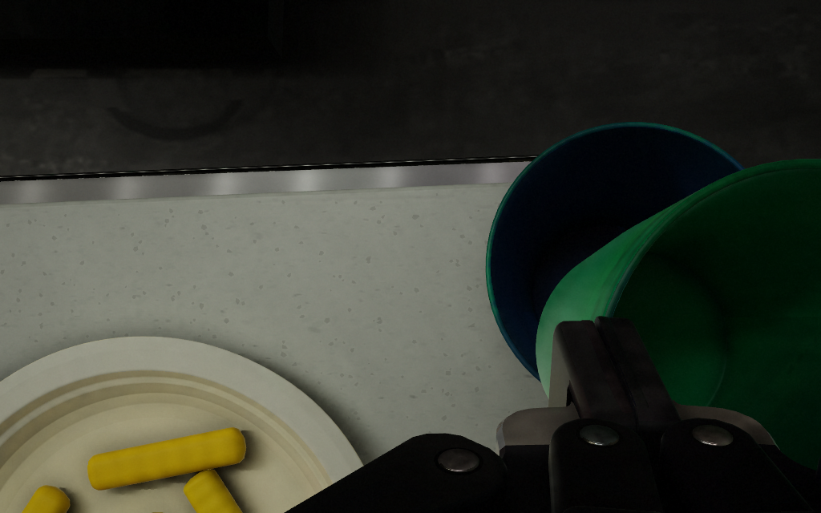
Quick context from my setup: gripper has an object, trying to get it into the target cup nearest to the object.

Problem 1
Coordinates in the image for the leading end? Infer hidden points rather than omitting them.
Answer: [633, 347]
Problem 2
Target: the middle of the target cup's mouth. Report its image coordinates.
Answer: [635, 266]
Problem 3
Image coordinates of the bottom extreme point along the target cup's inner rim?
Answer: [639, 412]
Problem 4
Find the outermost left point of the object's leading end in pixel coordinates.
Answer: [534, 349]
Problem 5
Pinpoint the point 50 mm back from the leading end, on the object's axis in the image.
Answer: [724, 368]
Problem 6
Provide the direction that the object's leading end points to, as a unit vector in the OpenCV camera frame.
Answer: [-0.15, 0.00, 0.99]
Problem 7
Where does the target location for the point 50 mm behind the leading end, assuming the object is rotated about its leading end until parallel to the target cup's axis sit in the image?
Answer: [668, 339]
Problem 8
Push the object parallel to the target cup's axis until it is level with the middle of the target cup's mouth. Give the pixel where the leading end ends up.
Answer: [628, 348]
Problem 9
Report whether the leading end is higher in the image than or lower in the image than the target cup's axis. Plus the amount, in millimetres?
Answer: Lower, 21.4 mm
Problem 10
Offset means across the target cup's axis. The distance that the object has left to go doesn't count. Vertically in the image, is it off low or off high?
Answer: Low
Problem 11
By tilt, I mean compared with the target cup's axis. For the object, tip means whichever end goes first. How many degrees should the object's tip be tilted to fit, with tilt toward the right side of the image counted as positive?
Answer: 13.1°
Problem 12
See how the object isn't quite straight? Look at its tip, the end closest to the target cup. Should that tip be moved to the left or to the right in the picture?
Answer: Right
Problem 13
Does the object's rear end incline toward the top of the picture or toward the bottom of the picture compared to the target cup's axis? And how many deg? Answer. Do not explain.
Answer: Down, 6.7 degrees
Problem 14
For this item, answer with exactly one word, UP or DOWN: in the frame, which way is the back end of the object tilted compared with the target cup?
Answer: DOWN
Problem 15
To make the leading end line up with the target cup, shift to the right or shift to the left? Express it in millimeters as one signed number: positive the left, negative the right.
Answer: -2.2
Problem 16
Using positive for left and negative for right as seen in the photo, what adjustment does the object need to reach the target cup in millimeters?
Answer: -2.2 mm
